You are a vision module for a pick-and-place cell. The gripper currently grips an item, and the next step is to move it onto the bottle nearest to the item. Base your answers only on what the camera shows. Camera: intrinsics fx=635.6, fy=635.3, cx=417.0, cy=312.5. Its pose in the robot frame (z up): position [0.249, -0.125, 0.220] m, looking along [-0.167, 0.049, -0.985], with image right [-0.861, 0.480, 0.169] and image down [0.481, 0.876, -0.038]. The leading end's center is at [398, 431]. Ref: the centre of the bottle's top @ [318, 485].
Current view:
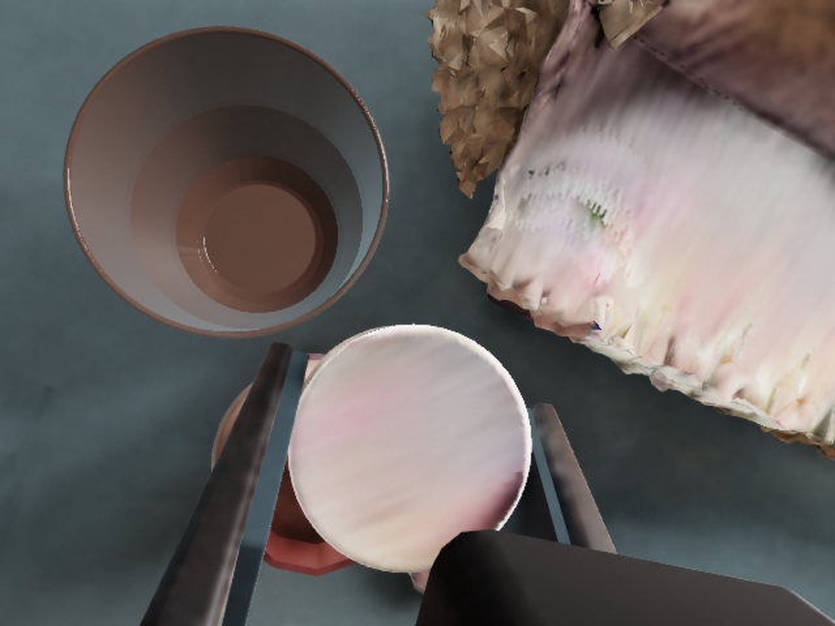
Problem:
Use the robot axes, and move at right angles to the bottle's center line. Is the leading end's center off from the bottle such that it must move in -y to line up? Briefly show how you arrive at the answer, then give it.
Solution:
Move right ≈ -15.2 mm, along [-0.87, 0.49, 0.00]
Move down in the image ≈ 11.3 mm, along [0.49, 0.87, 0.00]
y: -15.2 × 0.49 + 11.3 × 0.87 = 2.4 mm
Answer: no
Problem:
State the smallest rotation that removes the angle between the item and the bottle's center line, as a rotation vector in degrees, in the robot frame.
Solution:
[1, 0, 0]
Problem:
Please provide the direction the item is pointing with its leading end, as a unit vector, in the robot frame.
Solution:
[0.00, -0.01, -1.00]
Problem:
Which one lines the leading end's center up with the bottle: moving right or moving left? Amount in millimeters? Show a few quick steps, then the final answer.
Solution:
Leading end at [398, 431], bottle at [318, 485]
Gap along the axis ≈ 6.3 mm
Pushed straight on, it lands at [394, 426]
Its miss has a component of 75.8 px right
Scale that way ≈ 4.99 px/mm
Offset = 75.8 / 4.99 = 15.2 mm
Answer: 15.2 mm left
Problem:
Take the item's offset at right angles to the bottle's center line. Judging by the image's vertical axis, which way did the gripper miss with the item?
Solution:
Up
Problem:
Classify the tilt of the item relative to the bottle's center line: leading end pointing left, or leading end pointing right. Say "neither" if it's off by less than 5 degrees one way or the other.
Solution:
neither
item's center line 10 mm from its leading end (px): [406, 439]
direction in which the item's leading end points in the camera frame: [-0.17, 0.03, 0.98]
